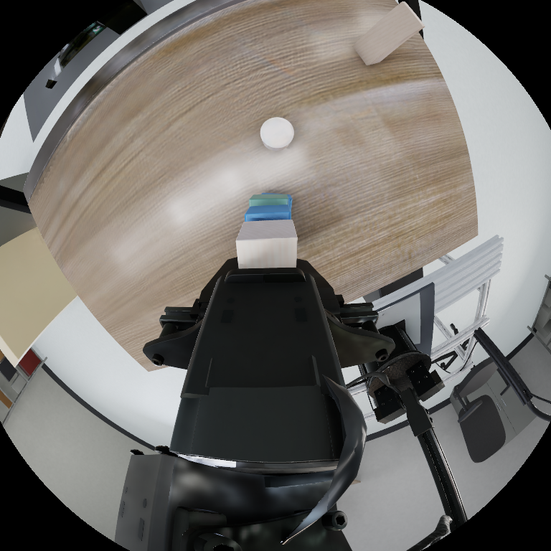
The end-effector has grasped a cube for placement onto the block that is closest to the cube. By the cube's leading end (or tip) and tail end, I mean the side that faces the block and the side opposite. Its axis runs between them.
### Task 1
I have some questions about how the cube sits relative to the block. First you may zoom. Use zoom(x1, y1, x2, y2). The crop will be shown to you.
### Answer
zoom(180, 190, 350, 360)
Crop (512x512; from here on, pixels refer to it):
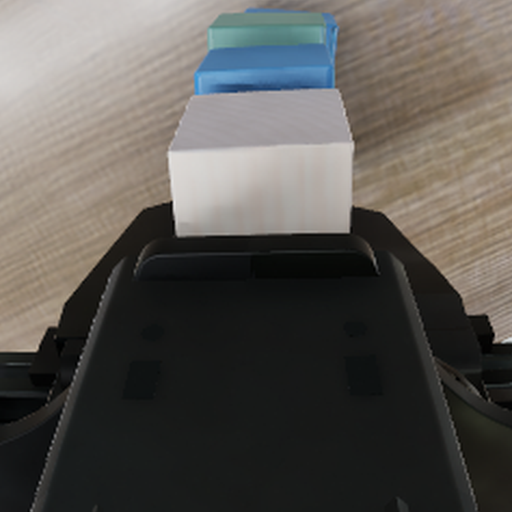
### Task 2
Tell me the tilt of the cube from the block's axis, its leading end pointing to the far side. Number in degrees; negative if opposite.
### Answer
-4
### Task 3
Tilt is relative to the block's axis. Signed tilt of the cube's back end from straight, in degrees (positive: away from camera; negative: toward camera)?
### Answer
+4°
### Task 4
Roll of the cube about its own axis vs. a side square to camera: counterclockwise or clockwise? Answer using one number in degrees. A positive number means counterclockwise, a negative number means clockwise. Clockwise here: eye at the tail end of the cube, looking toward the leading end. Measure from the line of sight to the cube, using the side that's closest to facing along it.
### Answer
3
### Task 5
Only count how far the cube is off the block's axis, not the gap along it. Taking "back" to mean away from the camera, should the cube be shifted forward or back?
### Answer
forward
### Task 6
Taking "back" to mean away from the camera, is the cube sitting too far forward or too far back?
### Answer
too far back
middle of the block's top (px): [268, 205]
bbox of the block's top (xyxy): [191, 65, 335, 323]
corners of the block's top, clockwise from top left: [191, 69], [335, 65], [332, 320], [212, 323]
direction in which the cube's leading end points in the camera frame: [-0.01, -0.53, 0.85]
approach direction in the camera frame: [-0.02, -0.47, 0.88]
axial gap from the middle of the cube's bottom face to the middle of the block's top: 0.5 cm
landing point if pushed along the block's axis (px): [268, 213]
